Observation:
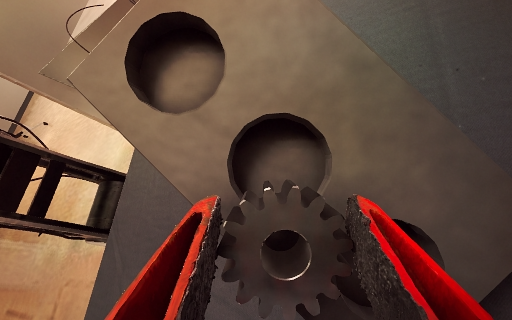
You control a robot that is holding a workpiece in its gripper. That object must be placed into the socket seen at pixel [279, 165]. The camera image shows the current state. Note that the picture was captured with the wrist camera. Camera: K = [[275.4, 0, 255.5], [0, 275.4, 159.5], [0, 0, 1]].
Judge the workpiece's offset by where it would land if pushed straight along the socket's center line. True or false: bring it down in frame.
False

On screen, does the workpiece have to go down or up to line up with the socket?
Up

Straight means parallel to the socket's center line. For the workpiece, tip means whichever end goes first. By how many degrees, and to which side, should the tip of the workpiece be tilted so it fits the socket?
1.9° to the right

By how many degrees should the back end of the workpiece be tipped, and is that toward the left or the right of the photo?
1.9°, toward the left.

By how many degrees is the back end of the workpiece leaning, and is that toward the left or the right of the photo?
1.9°, toward the right.
